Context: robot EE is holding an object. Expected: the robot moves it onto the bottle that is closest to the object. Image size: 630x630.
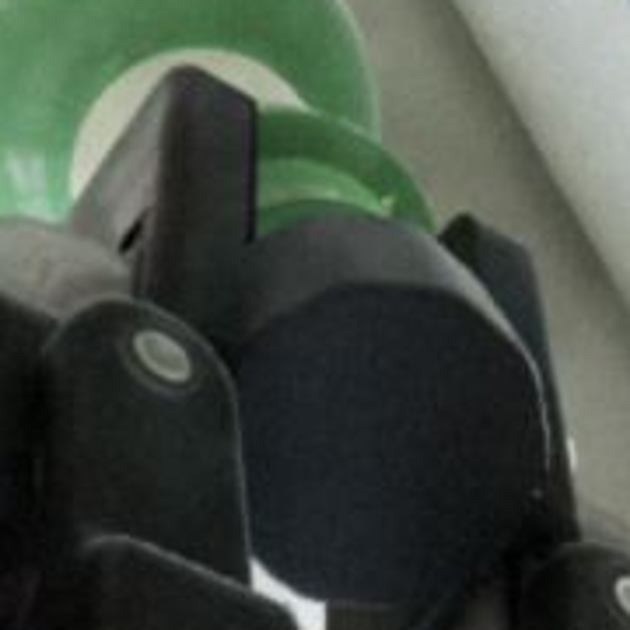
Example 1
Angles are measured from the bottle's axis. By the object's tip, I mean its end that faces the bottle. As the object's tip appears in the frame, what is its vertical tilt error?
Tip tilted up
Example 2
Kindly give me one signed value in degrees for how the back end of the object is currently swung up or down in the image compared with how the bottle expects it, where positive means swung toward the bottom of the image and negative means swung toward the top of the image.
+5°
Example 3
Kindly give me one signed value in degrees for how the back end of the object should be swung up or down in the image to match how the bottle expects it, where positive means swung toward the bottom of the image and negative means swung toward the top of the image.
-5°
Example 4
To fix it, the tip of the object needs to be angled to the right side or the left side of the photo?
It needs to be angled to the left side.
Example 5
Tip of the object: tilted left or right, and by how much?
Right by 3°
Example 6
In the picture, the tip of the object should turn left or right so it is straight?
left
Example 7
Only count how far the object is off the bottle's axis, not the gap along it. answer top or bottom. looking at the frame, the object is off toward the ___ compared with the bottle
top
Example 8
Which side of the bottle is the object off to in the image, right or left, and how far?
Left, 1.0 mm
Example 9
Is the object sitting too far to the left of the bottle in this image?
Yes
